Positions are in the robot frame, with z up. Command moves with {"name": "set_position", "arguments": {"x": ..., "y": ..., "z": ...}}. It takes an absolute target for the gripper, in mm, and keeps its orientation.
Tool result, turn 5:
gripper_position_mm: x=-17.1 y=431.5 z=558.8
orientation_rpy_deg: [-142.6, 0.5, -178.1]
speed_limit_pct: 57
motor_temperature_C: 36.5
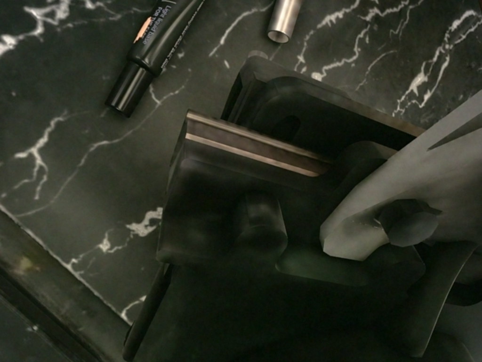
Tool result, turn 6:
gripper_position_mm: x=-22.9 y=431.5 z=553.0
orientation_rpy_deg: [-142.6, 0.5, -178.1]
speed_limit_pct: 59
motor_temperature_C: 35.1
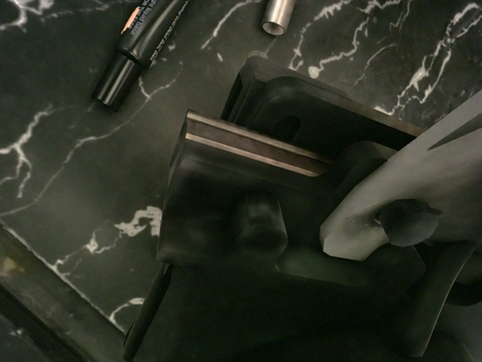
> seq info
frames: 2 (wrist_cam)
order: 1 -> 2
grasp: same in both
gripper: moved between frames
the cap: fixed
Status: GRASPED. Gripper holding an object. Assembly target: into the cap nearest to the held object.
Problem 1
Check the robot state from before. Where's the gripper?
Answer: x=-22.9 y=431.5 z=553.0
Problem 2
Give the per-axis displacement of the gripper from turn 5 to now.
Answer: x=-5.8 y=0.0 z=-5.8
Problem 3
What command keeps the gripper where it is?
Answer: {"name": "set_position", "arguments": {"x": -22.9, "y": 431.5, "z": 553.0}}
